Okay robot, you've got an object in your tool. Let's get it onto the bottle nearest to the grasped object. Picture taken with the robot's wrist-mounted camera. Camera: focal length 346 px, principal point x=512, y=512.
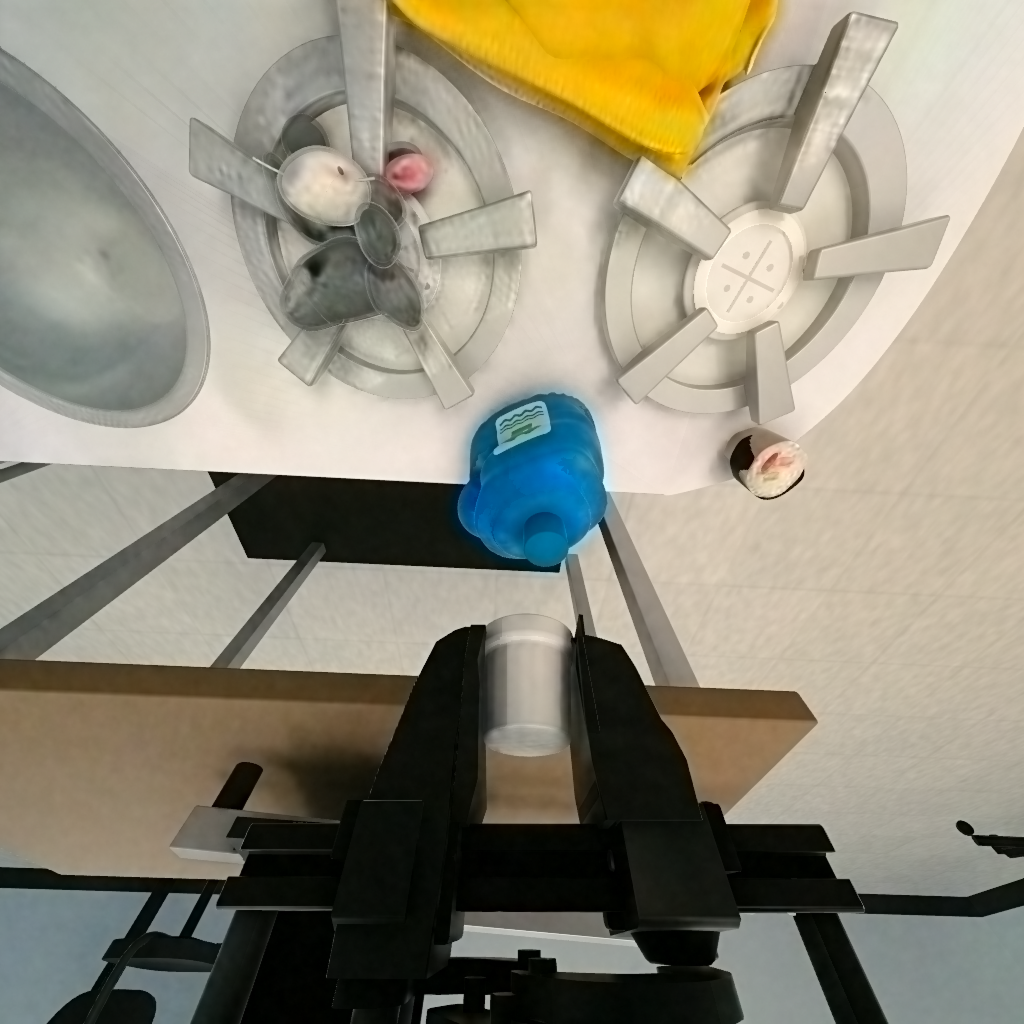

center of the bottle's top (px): x=546, y=550
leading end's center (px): x=526, y=639
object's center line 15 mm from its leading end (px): x=526, y=698
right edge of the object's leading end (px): x=573, y=638
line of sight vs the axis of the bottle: 39°
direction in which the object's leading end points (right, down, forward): [0.02, -0.64, 0.77]
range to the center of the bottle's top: 11.9 cm
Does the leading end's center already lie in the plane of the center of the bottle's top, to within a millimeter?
no
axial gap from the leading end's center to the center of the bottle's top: 32.9 mm
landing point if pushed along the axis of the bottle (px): x=523, y=559
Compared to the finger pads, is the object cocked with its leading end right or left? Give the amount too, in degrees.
1° right
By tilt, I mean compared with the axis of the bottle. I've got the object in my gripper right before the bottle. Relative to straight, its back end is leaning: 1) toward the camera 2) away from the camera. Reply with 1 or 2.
2
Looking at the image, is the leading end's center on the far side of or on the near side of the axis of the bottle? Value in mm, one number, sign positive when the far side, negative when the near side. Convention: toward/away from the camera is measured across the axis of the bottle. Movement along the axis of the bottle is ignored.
+3.3
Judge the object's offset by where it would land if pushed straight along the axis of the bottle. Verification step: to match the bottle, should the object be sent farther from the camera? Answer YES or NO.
NO
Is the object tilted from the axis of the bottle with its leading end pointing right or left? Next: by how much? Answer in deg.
1° right
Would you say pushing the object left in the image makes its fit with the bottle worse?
Yes
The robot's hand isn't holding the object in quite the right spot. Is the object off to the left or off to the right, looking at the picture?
It's off to the left.
